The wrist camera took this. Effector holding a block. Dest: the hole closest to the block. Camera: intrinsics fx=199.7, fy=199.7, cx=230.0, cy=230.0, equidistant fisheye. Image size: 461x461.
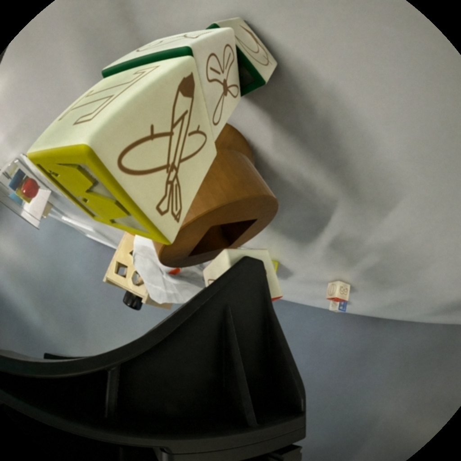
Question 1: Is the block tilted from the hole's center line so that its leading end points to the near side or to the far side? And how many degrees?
Far side, 9 deg
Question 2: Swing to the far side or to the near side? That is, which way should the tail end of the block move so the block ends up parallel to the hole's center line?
Far side
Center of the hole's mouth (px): (222, 238)
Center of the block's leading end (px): (234, 259)
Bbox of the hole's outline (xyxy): [187, 218, 258, 257]
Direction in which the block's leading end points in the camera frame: [-0.24, -0.84, 0.48]
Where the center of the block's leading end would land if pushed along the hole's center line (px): (223, 237)
